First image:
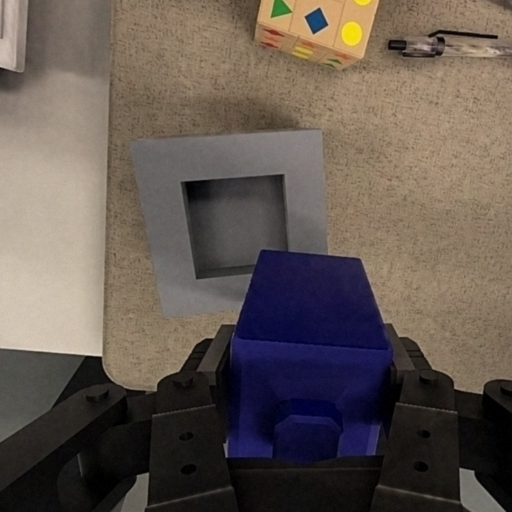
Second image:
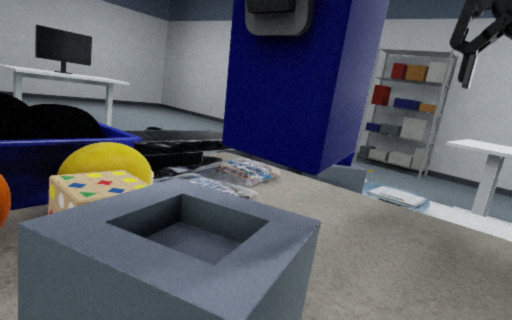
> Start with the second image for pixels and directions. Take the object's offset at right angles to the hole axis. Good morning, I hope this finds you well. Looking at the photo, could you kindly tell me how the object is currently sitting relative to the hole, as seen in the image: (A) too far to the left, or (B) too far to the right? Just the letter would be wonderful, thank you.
B
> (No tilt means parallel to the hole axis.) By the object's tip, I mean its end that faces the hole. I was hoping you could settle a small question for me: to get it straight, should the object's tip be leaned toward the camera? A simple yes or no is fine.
Yes
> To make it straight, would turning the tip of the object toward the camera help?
Yes
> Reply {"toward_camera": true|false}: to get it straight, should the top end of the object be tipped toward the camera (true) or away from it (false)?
{"toward_camera": false}
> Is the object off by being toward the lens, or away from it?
Away from the lens, 13.7 mm.
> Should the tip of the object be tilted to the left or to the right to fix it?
The tip should be tilted to the left.
